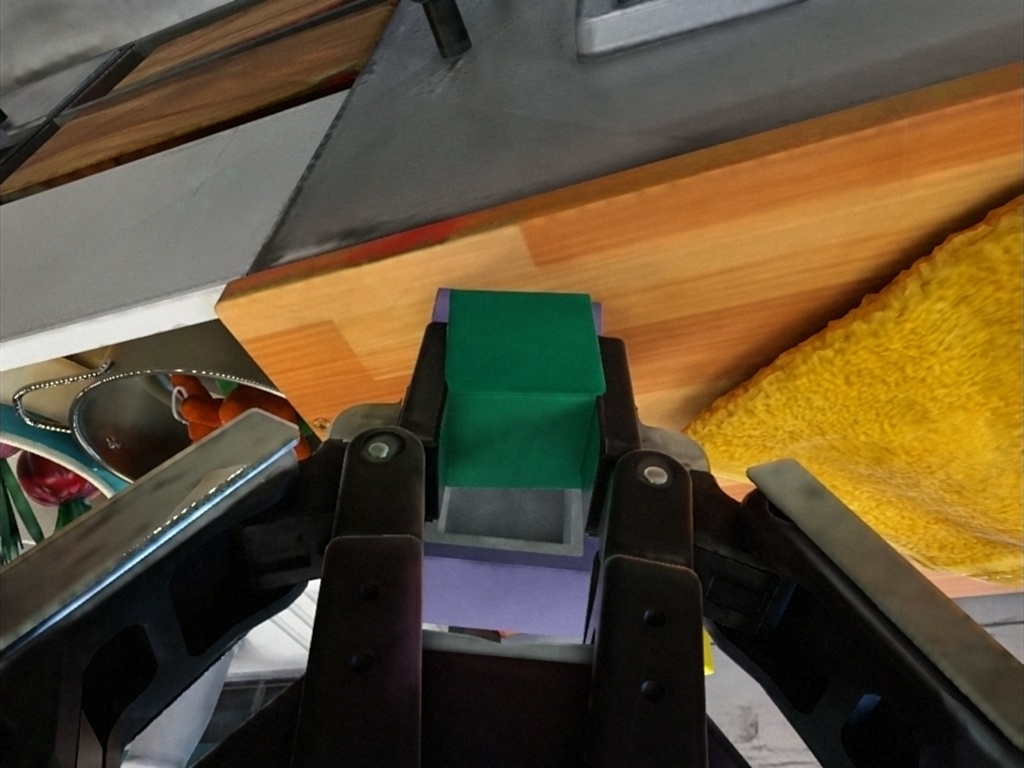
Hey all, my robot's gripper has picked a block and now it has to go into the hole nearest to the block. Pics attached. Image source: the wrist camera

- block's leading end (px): (513, 435)
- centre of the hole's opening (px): (508, 483)
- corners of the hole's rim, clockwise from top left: (454, 428), (572, 439), (570, 544), (436, 531)
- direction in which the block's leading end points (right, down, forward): [-0.06, 0.70, 0.72]
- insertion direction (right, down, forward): [-0.06, 0.68, 0.73]
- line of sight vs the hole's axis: 35.4°
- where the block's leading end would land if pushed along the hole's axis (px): (509, 477)
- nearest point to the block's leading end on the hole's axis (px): (513, 441)
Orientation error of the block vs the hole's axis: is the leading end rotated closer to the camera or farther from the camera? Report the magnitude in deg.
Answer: closer, 1.0°
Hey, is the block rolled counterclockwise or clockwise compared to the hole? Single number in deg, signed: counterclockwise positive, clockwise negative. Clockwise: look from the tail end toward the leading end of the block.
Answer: 5.6
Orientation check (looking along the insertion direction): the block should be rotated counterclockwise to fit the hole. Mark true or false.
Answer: False
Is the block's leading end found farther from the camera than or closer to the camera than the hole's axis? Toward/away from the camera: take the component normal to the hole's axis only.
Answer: farther
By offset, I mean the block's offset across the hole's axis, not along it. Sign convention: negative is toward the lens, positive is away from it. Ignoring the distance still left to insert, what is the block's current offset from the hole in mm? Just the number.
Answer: 1.8
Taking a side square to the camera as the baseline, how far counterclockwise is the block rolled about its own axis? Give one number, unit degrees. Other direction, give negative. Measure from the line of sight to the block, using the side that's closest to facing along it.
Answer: 5.8
